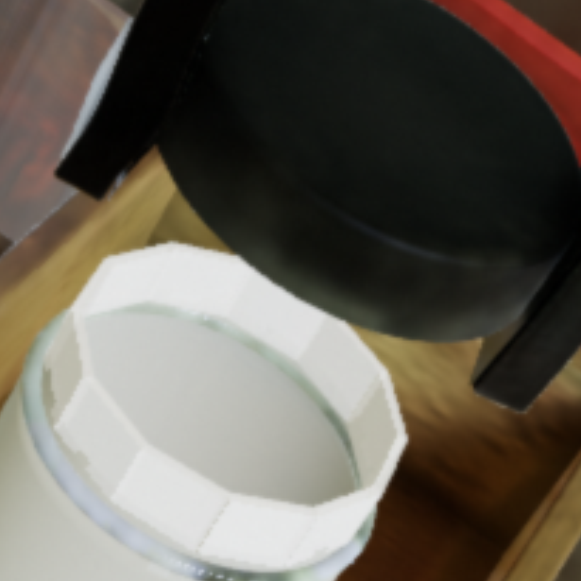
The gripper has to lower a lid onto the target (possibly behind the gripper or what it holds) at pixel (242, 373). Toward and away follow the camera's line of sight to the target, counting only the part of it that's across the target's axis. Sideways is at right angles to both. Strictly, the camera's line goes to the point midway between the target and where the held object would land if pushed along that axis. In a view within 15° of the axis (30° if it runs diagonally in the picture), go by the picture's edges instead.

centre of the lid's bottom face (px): [346, 184]
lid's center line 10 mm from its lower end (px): [385, 123]
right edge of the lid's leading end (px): [529, 301]
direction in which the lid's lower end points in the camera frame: [-0.43, 0.65, 0.62]
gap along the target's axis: 27.0 mm
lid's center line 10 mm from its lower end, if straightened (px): [384, 122]
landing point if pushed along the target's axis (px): [250, 341]

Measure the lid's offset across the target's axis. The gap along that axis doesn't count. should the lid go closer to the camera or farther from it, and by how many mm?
closer to the camera, 6.3 mm

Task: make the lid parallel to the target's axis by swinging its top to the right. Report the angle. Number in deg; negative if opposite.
-1
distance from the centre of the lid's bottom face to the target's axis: 6.4 mm
